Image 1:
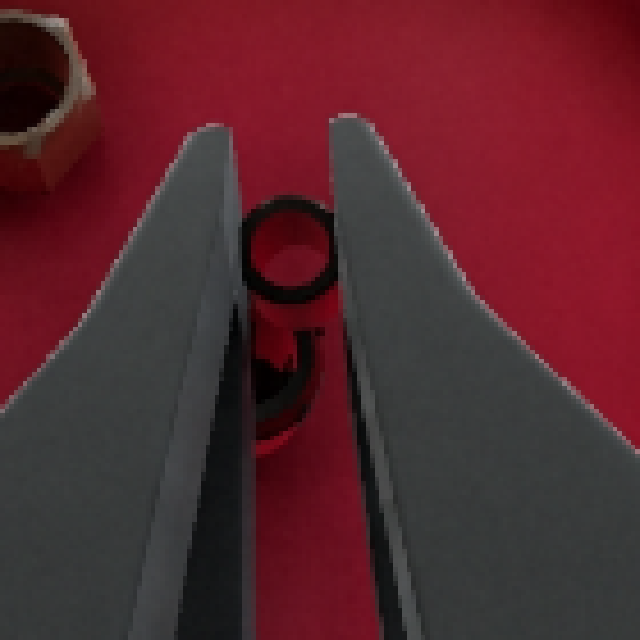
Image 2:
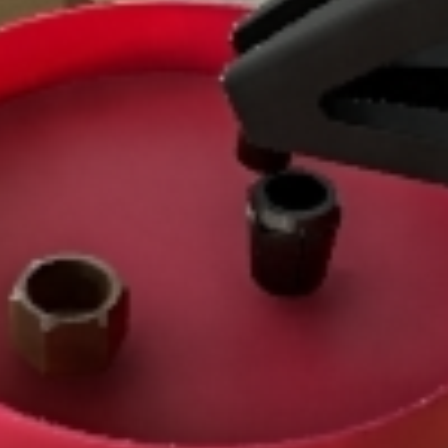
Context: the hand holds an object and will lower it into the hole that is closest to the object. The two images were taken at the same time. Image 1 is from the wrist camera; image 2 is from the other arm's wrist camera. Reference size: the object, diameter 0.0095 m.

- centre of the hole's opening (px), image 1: [242, 353]
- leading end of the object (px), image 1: [298, 280]
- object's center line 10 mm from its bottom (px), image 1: [293, 259]
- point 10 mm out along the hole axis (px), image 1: [241, 322]
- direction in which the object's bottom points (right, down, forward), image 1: [0.00, 0.23, 0.97]
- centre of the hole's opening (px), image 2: [295, 191]
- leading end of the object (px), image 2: [262, 155]
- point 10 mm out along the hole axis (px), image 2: [301, 142]
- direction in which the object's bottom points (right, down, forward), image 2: [-0.13, 0.70, 0.70]
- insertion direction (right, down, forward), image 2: [0.00, 0.78, 0.62]
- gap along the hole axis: 2.4 mm
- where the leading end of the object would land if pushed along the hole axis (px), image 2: [261, 166]
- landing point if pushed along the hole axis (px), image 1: [297, 288]
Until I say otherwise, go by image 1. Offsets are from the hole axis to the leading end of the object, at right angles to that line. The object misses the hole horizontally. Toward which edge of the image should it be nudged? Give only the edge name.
left
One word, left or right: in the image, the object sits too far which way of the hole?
right
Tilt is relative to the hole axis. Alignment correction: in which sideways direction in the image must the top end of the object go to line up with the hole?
Right
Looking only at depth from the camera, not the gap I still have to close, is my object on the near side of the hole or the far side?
It's on the far side.
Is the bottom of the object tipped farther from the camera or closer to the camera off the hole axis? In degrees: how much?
9° farther
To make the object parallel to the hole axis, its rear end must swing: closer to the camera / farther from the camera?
farther
